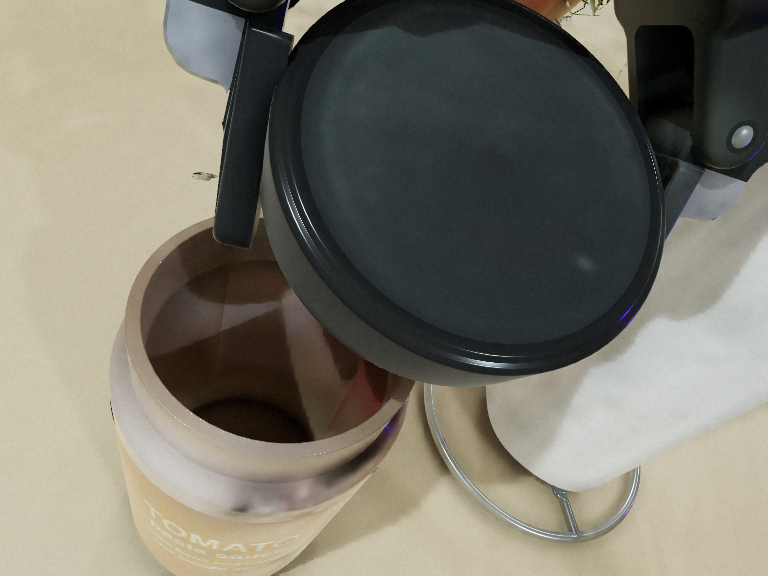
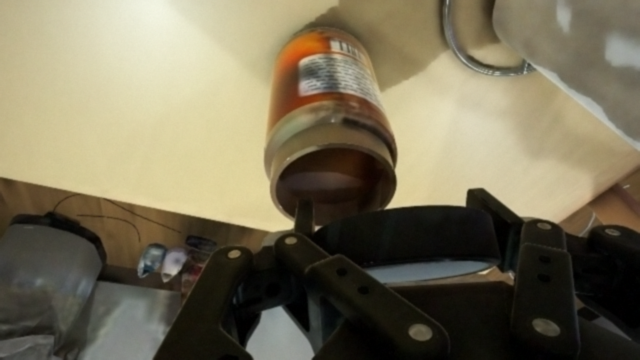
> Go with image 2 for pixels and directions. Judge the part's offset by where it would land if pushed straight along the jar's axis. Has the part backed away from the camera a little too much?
No
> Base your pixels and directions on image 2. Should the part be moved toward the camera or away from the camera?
away from the camera
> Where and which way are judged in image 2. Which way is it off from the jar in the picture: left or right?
Right
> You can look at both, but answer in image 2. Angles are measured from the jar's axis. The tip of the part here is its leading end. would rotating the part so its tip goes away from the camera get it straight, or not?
yes
